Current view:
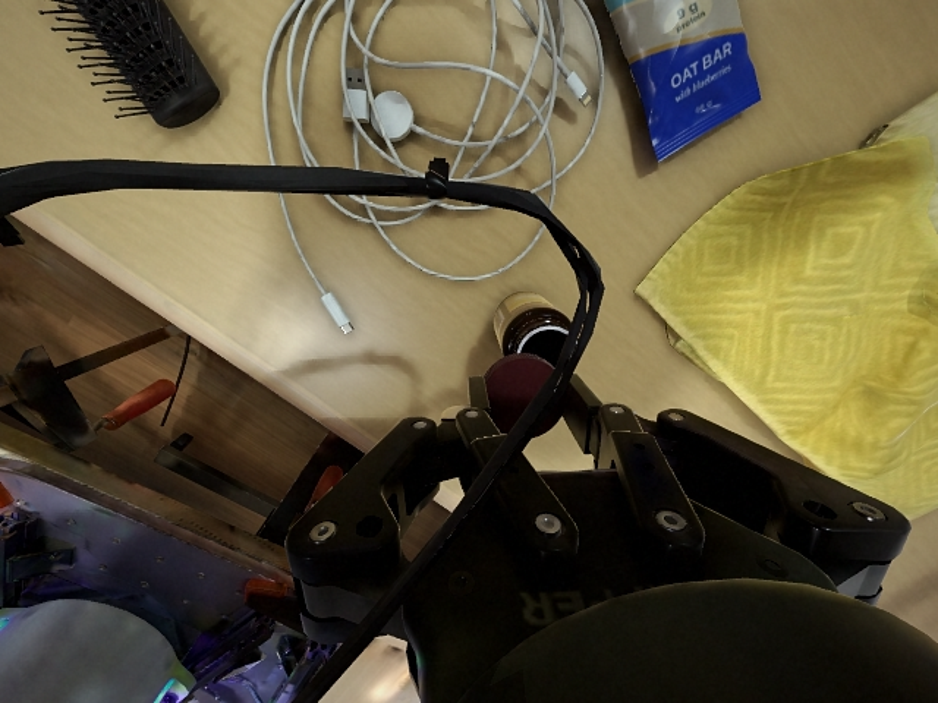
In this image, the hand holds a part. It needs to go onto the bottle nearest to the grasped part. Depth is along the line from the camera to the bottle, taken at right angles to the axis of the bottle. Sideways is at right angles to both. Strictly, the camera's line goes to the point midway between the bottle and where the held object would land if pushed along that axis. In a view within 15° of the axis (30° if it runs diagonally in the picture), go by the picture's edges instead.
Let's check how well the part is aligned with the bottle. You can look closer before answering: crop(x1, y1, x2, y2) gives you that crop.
crop(430, 280, 620, 470)
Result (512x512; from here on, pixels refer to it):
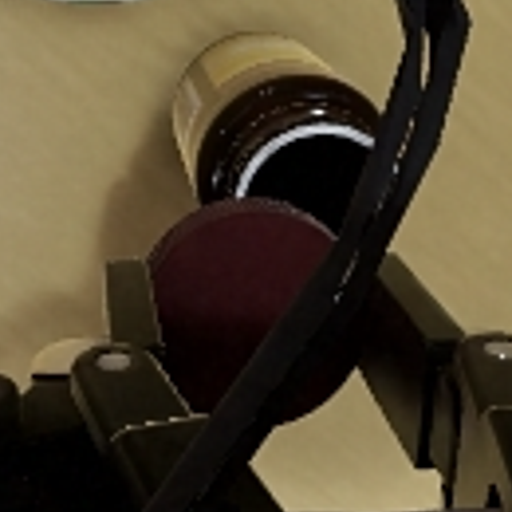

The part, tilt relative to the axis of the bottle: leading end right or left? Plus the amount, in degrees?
Left, 4°

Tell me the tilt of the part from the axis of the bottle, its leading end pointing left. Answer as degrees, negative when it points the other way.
+4

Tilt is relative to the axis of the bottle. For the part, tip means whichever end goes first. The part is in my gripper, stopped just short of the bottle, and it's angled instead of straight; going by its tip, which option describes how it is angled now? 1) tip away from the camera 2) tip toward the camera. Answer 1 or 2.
1

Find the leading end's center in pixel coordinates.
(245, 304)

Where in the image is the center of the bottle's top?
(318, 207)

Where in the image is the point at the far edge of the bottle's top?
(352, 275)

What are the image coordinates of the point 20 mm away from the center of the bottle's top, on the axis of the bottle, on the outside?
(343, 243)

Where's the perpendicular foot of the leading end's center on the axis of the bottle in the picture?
(350, 253)

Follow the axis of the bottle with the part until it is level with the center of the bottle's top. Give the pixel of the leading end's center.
(226, 253)
